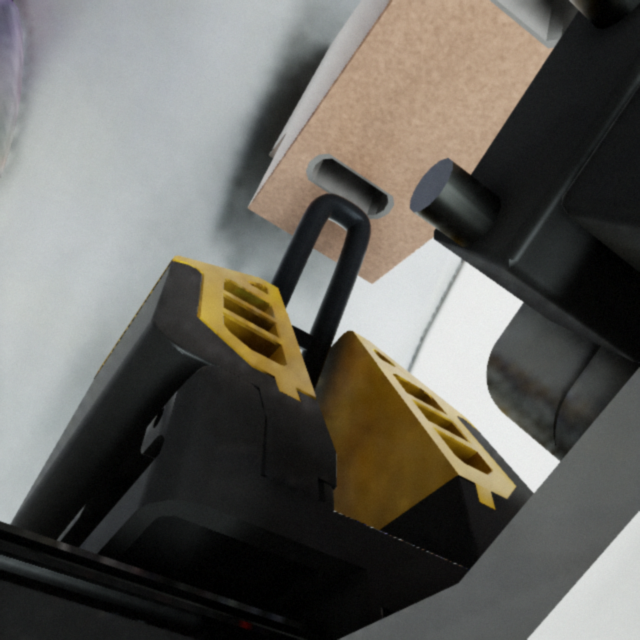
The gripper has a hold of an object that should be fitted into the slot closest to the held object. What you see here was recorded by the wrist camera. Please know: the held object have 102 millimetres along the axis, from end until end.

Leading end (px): (347, 202)
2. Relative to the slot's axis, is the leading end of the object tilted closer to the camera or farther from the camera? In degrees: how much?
13.0 degrees closer
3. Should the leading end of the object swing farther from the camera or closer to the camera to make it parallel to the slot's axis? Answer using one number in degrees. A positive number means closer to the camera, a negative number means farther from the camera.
-13.0
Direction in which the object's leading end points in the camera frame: [0.36, -0.88, 0.32]
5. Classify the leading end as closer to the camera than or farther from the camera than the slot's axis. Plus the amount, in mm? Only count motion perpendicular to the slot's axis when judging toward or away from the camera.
2 mm farther
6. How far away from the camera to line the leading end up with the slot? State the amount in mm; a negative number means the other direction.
-2
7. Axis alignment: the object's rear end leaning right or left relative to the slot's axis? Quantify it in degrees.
1.2 degrees left
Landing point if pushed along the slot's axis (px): (350, 193)
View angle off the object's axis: 59.6 degrees
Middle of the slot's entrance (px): (350, 188)
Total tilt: 13.0 degrees
